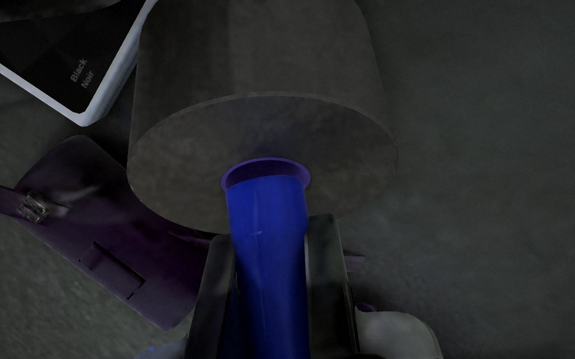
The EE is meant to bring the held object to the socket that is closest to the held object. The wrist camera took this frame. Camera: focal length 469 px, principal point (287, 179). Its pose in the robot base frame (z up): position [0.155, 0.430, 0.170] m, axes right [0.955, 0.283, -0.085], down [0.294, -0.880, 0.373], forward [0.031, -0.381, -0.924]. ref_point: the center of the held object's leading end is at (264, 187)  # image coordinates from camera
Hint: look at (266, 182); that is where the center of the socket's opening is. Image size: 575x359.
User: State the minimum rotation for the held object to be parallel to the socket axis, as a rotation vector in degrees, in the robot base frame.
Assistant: [-11, -8, -1]
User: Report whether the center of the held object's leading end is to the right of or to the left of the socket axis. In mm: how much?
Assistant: 0.5 mm left
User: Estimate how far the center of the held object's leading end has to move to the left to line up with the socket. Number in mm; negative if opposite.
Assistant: -0.5
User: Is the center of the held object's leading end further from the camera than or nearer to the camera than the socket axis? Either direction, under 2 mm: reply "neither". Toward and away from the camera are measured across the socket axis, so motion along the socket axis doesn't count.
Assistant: nearer
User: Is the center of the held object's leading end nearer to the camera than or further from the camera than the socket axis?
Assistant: nearer
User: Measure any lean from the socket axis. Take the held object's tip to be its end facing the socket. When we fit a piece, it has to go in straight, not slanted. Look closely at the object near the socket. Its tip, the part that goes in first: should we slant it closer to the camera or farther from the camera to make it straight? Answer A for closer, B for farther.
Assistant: B
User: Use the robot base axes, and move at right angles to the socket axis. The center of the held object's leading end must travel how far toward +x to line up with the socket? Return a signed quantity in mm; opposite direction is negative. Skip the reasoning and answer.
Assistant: 2.0
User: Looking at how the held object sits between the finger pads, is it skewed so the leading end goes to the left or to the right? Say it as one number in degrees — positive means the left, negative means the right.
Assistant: 2
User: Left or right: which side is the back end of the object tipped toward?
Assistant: Right
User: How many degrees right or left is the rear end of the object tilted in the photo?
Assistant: 4° right.
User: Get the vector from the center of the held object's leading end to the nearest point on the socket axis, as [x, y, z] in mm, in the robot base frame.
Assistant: [2.0, -6.7, -5.4]
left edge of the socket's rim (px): (225, 185)
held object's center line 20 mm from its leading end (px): (278, 279)
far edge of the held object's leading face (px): (264, 198)
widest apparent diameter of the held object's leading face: 78 px
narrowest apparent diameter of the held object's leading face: 22 px
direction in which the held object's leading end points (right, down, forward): [-0.16, -0.94, 0.29]
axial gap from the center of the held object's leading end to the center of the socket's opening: 6.6 mm
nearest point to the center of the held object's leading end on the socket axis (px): (267, 206)
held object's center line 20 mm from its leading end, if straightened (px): (270, 275)
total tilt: 14°
